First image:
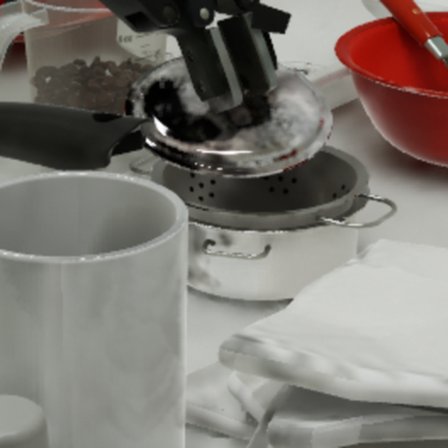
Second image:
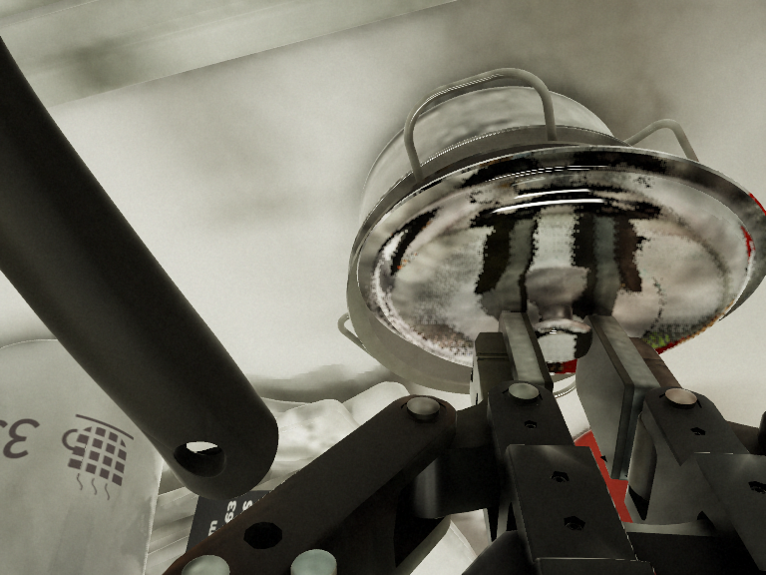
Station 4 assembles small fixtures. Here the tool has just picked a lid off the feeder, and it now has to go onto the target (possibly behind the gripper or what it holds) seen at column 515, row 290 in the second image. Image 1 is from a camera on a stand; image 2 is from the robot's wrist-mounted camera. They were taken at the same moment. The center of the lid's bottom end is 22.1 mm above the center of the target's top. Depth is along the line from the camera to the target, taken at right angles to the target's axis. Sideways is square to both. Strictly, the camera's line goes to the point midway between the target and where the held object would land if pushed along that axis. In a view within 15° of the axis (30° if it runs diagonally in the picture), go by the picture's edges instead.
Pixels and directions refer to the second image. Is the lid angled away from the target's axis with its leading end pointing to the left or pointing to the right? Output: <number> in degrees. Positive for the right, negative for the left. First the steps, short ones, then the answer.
Leading end at [552, 281]
10 mm back along its center line: [555, 316]
If it were straight, that would be at [563, 310]
The difference has a component of 9.8 px to the left
At about 4.3 px/mm, that's 9.8 / 4.3 = 2.3 mm
Its back end leans asin(2.3 / 10) = 13° that way, so its leading end points to the right
Answer: 13

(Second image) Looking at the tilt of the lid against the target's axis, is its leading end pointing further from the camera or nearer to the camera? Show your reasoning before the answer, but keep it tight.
If it were straight, the lid would be seen about 47° from end-on
It's seen about 58° from end-on
Its back end leans 58 - 47 = 11° further from the camera, so its leading end points nearer to the camera
Answer: nearer

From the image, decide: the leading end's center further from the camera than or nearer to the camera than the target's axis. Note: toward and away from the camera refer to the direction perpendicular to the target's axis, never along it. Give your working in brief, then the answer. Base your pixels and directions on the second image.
The second image: leading end at [552, 281], target at [515, 290]
The first image: leading end at [228, 113], target at [260, 173]
Let g be the gap along the axis, d the offset away from the second image's camera, and s the offset to the right in the second image
s ≈ 9.9 mm
In the second image it looks 0.7 mm out along the axis: 0.72 g + 0.69 d - 0.02 s = 0.7
In the first image it looks 27.3 mm out along the axis: 0.93 g - 0.16 d + 0.32 s = 27.3
Solving: g = 22.2 mm, d = -21.9 mm
Answer: nearer
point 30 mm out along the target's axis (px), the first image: [261, 111]
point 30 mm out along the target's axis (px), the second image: [541, 368]
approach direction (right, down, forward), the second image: [-0.09, -0.68, 0.72]
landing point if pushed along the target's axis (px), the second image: [530, 226]
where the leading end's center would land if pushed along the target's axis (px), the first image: [228, 158]
